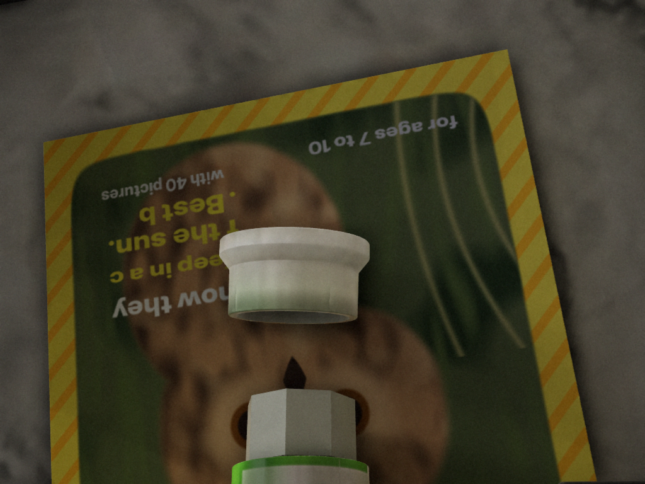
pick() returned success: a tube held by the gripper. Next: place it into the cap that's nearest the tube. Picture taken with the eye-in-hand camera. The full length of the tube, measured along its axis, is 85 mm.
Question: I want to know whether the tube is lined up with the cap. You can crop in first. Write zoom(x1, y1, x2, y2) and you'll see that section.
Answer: zoom(180, 244, 420, 484)
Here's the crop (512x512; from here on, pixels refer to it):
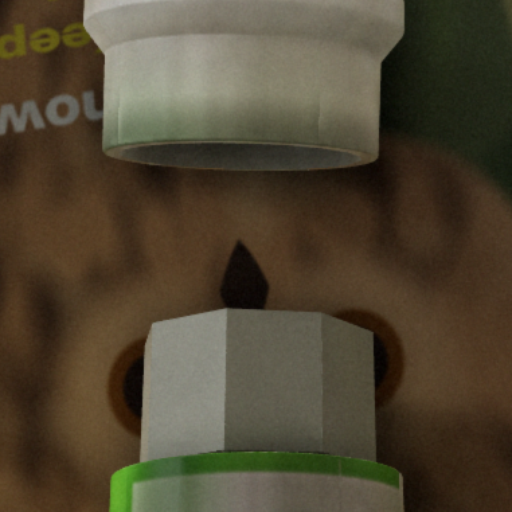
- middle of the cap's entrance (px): (240, 156)
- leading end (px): (257, 338)
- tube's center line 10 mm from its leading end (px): (256, 437)
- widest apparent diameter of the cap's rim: 240 px
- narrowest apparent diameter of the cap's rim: 26 px
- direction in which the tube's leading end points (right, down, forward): [-0.01, -0.90, 0.45]
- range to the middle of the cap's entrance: 16.8 cm
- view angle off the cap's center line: 83.9 degrees
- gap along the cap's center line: 18.5 mm
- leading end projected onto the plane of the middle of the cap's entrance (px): (261, 157)

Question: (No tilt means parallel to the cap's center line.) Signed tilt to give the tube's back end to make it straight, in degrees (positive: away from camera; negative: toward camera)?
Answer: +14.6°

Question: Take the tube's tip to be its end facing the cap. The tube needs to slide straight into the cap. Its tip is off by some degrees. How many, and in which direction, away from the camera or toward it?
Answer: 14.6 degrees, away from the camera.

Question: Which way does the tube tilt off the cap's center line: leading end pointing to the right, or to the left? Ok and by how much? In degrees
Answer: left, 1.0 degrees

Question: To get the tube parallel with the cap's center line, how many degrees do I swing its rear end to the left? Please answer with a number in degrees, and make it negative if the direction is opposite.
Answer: +1.0
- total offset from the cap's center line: 2.2 mm
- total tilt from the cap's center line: 14.6 degrees
